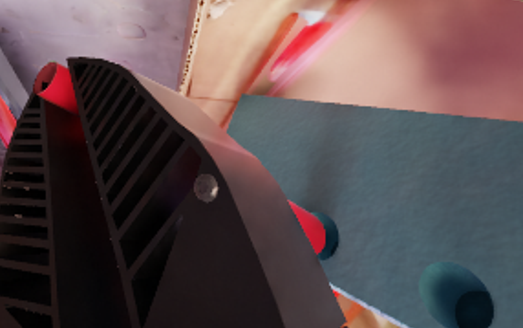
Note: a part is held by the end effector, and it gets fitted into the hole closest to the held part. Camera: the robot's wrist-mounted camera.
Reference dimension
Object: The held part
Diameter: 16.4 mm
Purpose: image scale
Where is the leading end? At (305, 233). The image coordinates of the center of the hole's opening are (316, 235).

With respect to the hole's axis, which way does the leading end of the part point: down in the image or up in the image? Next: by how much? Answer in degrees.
2° up
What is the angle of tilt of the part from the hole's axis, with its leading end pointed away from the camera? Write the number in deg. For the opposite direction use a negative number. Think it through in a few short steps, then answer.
Leading end at (305, 233)
50 mm back along its center line: (238, 192)
If it were straight, that would be at (227, 179)
The difference has a component of 14.9 px towards the camera
At about 2.2 px/mm, that's 14.9 / 2.2 = 6.8 mm
Its tail end leans asin(6.8 / 50) = 8° that way, so its leading end points away from the camera
Answer: +8
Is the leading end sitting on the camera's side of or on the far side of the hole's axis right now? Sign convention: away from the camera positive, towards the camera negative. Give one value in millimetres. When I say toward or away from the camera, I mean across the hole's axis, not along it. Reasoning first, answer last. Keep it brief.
Leading end at (305, 233), hole at (316, 235)
Gap along the axis ≈ 3.9 mm
Pushed straight in, it lands at (310, 237)
Its miss has a component of 4.7 px away from the camera
Scale that way ≈ 2.49 px/mm
Offset = 4.7 / 2.49 = 1.9 mm
Answer: +1.9
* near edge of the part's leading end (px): (324, 247)
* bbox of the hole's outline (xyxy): [296, 211, 339, 260]
